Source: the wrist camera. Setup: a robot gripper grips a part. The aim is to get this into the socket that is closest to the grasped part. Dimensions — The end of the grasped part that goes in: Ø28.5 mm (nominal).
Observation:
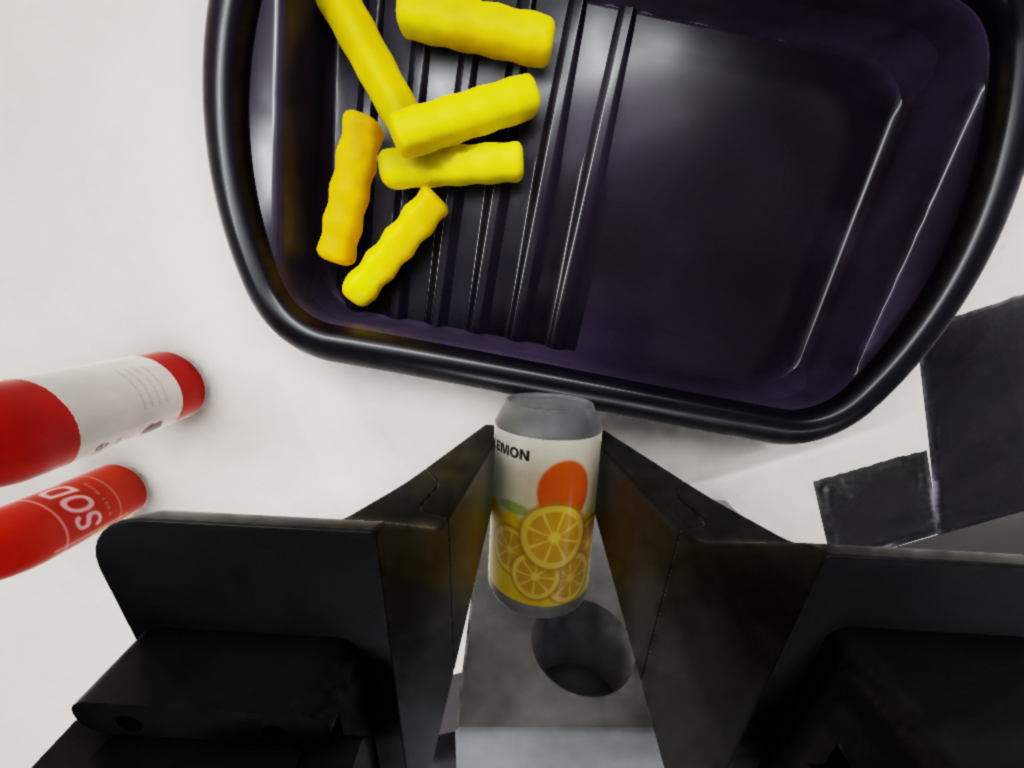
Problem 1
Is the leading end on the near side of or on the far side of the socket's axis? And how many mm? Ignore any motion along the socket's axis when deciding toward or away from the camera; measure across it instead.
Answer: Far side, 1 mm
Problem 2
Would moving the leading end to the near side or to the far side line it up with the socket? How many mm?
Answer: Near side, 1 mm
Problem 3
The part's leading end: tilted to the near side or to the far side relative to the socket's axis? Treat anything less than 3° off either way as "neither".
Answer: Near side
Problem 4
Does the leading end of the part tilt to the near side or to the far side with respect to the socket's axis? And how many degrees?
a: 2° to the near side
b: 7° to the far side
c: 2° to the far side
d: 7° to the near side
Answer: d
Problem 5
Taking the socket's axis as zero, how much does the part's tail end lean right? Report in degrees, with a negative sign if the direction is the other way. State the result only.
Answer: 0
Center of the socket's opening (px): (581, 641)
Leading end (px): (537, 581)
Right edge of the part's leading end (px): (587, 589)
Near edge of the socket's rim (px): (581, 695)
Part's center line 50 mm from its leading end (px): (548, 410)
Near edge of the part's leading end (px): (531, 619)
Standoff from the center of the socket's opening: 17 mm
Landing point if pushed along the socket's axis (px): (535, 628)
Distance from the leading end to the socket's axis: 14 mm
